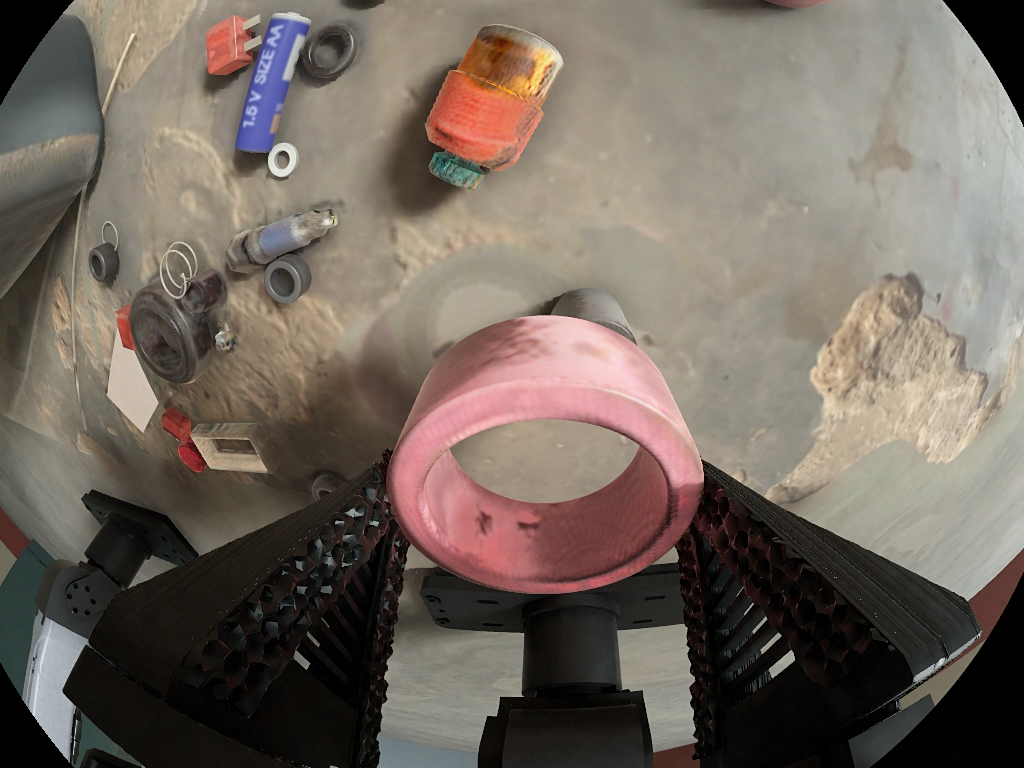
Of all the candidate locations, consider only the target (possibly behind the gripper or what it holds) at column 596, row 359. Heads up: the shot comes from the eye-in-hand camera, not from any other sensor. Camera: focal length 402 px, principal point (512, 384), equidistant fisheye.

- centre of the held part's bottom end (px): (544, 435)
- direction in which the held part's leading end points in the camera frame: [0.06, -0.53, 0.85]
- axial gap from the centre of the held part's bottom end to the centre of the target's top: 26.1 mm
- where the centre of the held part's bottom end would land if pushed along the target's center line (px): (543, 383)
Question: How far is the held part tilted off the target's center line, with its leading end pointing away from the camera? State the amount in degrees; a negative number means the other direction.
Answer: 1
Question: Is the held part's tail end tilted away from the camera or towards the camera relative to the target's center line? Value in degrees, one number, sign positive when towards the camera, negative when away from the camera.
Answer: 1
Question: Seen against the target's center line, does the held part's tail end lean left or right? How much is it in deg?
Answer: 0°
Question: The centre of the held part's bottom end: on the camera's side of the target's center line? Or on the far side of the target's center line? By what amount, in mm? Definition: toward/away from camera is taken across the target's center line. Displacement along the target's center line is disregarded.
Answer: 6.2 mm to the far side
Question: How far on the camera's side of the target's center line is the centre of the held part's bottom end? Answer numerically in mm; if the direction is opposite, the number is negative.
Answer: -6.2
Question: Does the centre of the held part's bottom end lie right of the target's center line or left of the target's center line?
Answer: left
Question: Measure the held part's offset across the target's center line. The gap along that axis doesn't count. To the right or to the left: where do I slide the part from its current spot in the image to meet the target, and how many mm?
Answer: To the right, 17.6 mm
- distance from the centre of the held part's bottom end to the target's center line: 18.6 mm
